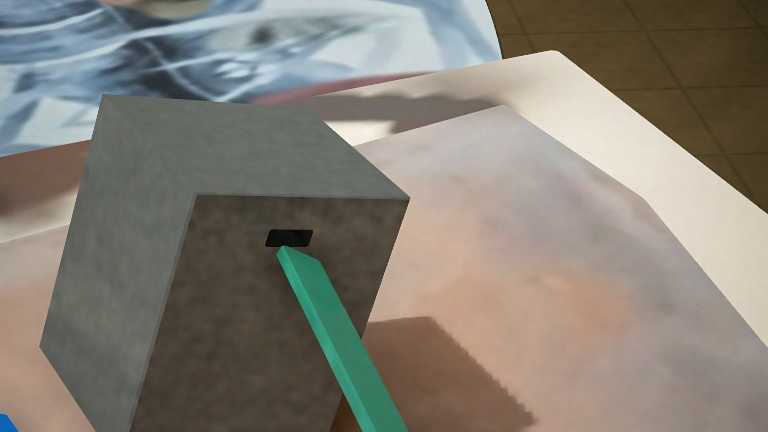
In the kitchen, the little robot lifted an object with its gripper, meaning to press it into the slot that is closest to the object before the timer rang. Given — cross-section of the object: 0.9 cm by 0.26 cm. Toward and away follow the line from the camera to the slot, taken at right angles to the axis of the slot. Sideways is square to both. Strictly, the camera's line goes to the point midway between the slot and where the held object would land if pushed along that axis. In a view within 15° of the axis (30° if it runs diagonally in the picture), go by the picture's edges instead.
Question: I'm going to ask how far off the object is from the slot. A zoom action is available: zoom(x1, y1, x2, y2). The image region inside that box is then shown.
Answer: zoom(220, 190, 390, 360)
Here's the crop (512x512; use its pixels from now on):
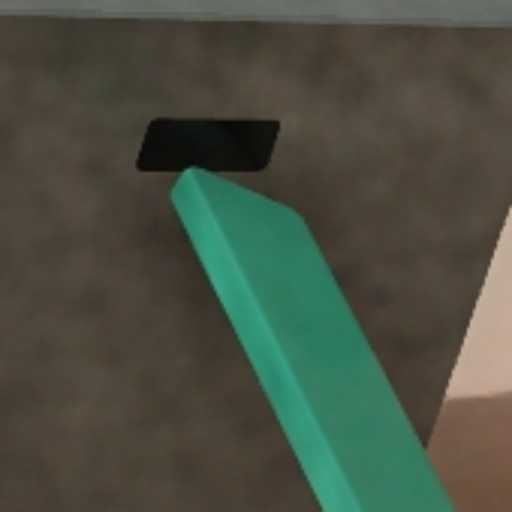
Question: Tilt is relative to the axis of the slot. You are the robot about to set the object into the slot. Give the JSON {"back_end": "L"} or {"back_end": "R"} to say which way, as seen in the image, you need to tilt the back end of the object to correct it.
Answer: {"back_end": "R"}
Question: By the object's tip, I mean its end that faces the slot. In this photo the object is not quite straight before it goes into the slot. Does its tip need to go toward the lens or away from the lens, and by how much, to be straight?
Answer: Toward the lens, 10°
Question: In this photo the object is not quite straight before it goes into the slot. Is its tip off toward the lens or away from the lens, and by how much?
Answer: Away from the lens, 10°
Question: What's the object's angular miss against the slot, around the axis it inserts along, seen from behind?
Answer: 15 degrees clockwise
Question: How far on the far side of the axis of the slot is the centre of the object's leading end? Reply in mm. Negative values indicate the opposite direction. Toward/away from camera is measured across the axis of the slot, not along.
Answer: 1.3
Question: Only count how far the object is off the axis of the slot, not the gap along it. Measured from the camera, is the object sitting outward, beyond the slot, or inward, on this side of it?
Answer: Outward
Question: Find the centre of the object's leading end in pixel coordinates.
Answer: (232, 199)
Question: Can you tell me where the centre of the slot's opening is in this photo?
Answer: (208, 145)
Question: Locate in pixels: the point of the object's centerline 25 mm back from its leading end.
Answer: (341, 414)
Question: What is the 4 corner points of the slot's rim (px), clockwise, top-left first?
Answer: (150, 118), (283, 119), (266, 171), (133, 171)
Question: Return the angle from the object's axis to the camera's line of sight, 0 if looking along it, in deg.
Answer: 35°
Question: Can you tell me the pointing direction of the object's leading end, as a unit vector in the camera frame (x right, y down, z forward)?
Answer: [-0.31, -0.49, 0.82]
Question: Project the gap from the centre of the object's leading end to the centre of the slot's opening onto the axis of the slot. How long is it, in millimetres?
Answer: 3.8 mm
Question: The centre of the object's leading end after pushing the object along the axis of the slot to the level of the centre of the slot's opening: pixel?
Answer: (204, 169)
